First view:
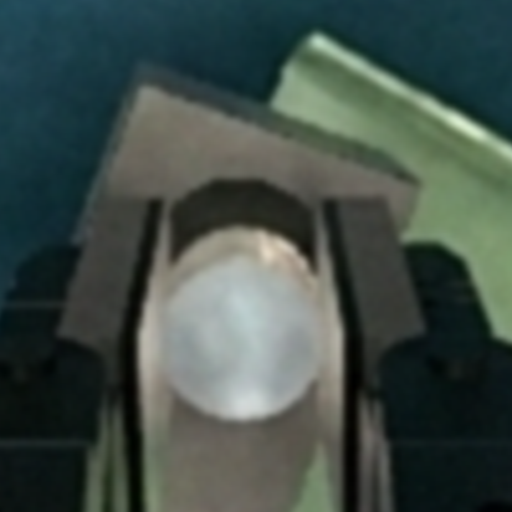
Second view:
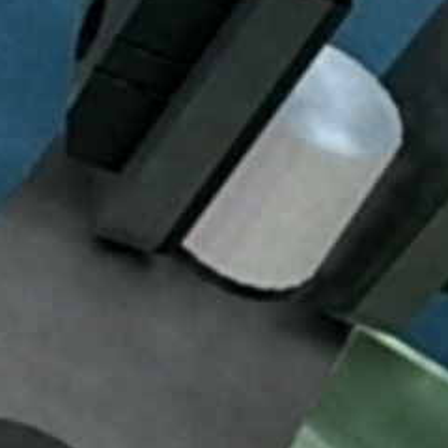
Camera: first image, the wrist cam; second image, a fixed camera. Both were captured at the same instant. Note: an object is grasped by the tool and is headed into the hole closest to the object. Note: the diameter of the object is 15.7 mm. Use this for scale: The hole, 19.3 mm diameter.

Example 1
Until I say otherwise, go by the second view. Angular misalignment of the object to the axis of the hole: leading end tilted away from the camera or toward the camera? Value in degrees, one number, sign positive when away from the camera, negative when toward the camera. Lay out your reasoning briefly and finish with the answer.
If it were straight, the object would be seen about 57° from end-on
It's seen about 56° from end-on
Its back end leans 57 - 56 = 1° toward the camera, so its leading end points away from the camera
Answer: 1
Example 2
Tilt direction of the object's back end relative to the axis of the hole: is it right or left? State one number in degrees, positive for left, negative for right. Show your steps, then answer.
Leading end at (237, 225)
10 mm back along its center line: (290, 145)
If it were straight, that would be at (296, 147)
The difference has a component of 6.2 px left
At about 11.59 px/mm, that's 6.2 / 11.59 = 0.5 mm
Its back end leans asin(0.5 / 10) = 3° that way, so its leading end points right
Answer: 3
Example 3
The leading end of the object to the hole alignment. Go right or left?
left
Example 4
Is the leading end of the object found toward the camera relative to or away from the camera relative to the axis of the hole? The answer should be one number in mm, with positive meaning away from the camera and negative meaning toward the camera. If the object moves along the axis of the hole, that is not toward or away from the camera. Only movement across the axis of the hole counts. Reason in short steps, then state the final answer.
The second view: leading end at (237, 225), hole at (224, 220)
The first view: leading end at (240, 301), hole at (238, 270)
Let g be the gap along the axis, d the offset away from the second view's camera, and s the offset to the right in the second view
s ≈ 1.2 mm
In the second view it looks 0.3 mm out along the axis: 0.84 g + 0.55 d = 0.3
In the first view it looks 3.2 mm out along the axis: 0.21 g - 0.76 d + 0.61 s = 3.2
Solving: g = 2.1 mm, d = -2.7 mm
Answer: -2.7
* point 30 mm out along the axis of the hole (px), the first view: (260, 342)
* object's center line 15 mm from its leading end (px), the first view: (240, 338)
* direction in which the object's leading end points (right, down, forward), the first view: [-0.04, -0.10, 0.99]
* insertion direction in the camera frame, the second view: [-0.56, 0.68, 0.47]
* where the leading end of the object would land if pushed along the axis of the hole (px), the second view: (225, 241)
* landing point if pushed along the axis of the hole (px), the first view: (239, 297)
